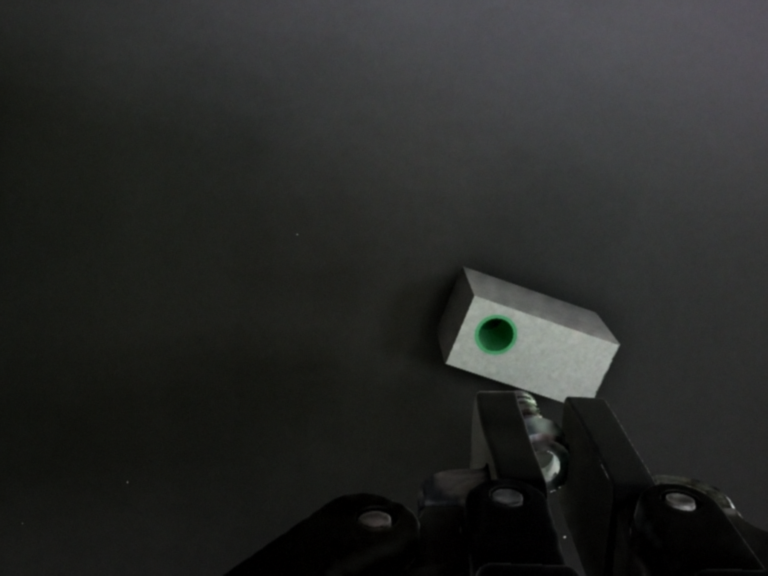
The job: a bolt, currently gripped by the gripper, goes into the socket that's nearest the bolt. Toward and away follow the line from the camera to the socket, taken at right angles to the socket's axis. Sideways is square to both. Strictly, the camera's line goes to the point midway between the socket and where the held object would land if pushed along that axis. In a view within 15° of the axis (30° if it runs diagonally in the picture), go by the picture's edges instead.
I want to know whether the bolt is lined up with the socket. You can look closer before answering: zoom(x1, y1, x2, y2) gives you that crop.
zoom(370, 290, 630, 550)
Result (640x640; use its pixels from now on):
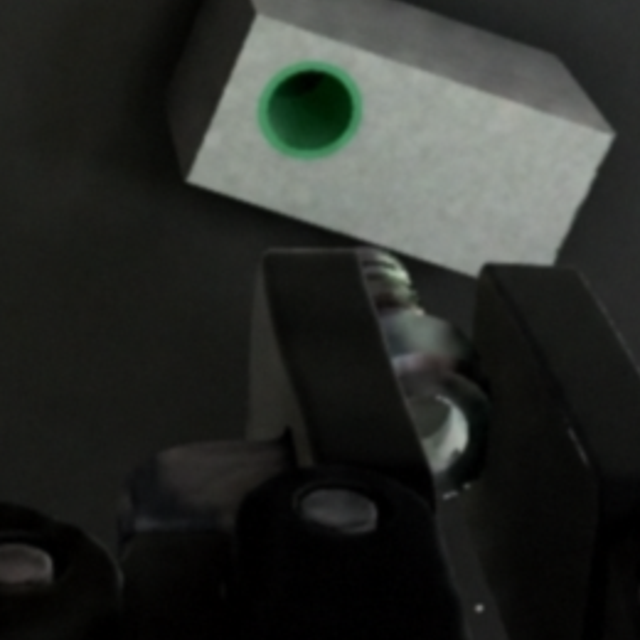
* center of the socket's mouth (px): (310, 110)
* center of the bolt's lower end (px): (363, 289)
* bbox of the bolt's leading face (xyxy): [316, 246, 409, 330]
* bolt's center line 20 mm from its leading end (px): (410, 407)
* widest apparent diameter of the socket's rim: 88 px
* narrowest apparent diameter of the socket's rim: 80 px
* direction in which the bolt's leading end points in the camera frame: [-0.04, -0.32, 0.95]
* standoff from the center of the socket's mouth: 31.2 mm
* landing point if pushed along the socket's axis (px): (307, 147)
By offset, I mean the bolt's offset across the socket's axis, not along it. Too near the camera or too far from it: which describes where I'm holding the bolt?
Too far from it.
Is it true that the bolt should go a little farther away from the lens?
No
